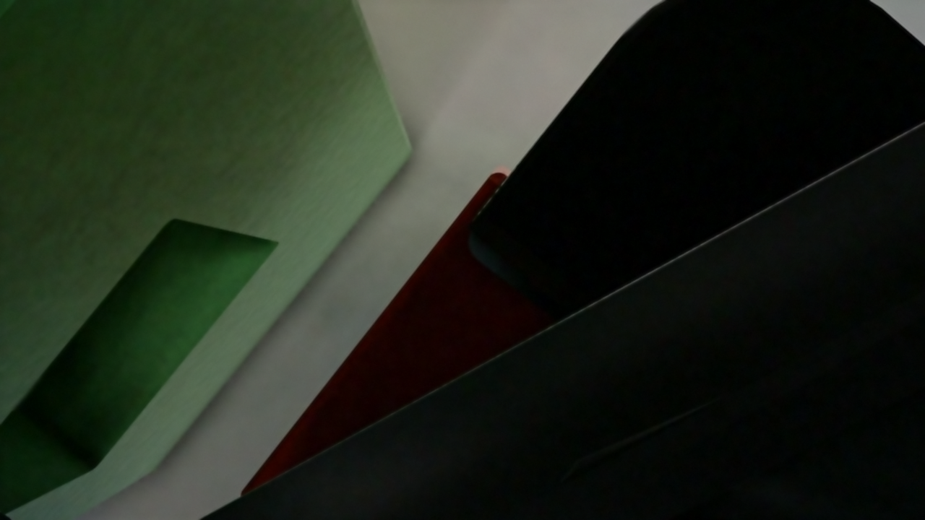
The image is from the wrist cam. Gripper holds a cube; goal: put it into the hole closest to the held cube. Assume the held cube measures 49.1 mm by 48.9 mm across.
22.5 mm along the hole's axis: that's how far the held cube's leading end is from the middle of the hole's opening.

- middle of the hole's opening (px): (124, 371)
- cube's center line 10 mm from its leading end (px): (446, 343)
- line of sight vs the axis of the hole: 75.9 degrees
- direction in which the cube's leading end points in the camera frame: [-0.79, -0.62, -0.04]
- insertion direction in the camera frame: [-0.78, -0.63, 0.02]
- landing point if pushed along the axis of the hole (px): (269, 201)
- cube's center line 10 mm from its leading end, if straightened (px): (446, 344)

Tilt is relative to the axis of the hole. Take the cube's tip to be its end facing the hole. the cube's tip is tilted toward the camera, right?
yes

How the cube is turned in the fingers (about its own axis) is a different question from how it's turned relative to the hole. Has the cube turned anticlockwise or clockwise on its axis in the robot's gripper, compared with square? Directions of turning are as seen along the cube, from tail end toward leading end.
clockwise

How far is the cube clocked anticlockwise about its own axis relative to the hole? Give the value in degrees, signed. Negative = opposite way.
+9.5

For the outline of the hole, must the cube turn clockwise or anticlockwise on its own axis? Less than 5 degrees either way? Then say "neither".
clockwise

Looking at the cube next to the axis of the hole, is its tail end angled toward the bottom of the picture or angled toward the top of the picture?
up

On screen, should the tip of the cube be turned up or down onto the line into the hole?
up
